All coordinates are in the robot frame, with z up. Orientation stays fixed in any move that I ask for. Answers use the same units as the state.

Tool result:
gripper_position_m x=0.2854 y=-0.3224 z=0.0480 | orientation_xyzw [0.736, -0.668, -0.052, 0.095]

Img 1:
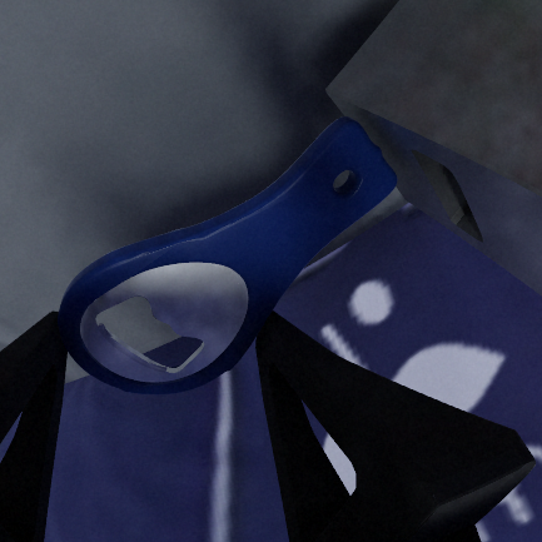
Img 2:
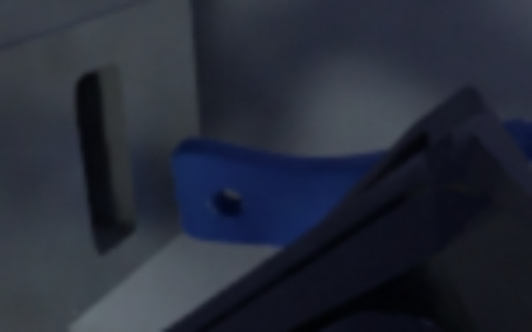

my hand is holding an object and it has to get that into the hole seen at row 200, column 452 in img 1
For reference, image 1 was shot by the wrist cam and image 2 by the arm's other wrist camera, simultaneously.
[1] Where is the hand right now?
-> x=0.2854 y=-0.3224 z=0.0480
